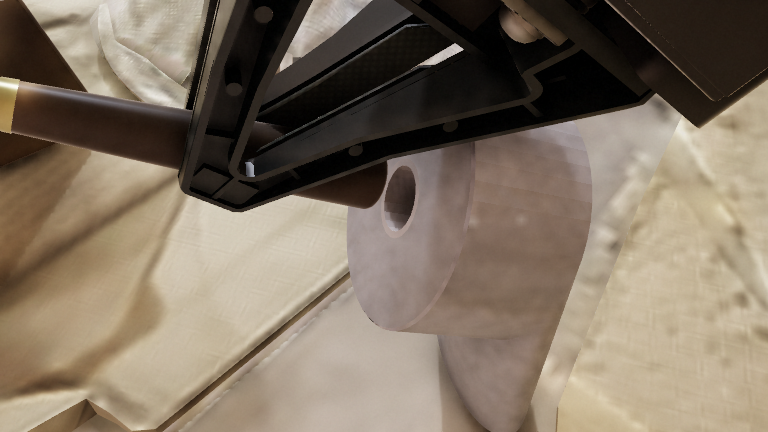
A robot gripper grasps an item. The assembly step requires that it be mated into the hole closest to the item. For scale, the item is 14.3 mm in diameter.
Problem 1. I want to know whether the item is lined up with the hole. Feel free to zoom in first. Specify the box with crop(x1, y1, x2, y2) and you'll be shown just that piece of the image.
crop(200, 20, 520, 340)
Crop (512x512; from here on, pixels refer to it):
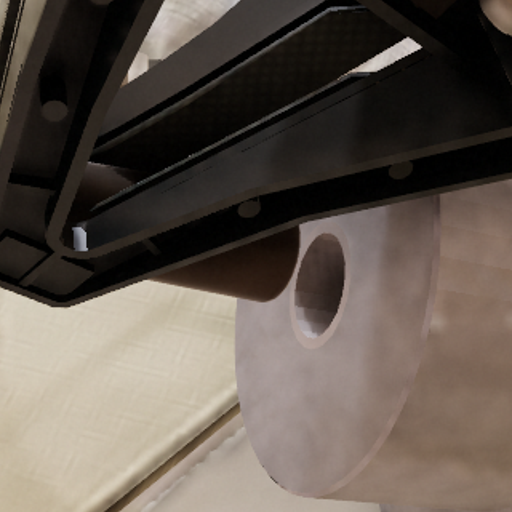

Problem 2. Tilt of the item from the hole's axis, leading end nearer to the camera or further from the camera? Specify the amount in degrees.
0 degrees

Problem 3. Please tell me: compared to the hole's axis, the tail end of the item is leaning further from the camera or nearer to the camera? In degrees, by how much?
0 degrees

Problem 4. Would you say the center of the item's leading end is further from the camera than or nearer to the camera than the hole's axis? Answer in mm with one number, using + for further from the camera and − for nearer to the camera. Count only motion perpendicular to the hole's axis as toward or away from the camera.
-4.1

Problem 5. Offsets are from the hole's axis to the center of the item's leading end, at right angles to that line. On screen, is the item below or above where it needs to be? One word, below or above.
above

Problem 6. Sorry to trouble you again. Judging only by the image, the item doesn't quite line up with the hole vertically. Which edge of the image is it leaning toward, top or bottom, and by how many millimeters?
Top, 3.5 mm

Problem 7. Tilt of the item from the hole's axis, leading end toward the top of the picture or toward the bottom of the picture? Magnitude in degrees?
1 degree down
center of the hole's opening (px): (318, 285)
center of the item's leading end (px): (281, 253)
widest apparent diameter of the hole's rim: 106 px
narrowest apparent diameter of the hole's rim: 47 px
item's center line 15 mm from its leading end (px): (179, 232)
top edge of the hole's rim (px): (328, 232)
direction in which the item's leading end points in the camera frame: [0.89, 0.15, 0.43]
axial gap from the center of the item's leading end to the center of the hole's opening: 8.5 mm
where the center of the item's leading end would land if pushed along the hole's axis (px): (336, 263)
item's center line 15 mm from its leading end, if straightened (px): (178, 234)
